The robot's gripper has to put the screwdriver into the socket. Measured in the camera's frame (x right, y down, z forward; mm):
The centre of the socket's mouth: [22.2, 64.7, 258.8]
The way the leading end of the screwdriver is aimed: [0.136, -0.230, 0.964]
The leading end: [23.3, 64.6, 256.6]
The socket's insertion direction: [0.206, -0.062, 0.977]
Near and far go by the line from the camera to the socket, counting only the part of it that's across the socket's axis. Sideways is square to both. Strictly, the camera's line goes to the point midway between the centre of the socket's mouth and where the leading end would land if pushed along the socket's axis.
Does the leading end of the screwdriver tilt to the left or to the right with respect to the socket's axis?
left
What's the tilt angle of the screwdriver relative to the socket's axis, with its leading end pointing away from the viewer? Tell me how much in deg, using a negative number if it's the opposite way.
-8
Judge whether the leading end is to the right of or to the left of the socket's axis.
right
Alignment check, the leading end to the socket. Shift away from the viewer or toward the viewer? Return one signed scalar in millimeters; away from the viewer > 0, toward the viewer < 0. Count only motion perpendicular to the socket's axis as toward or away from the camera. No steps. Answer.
+0.7
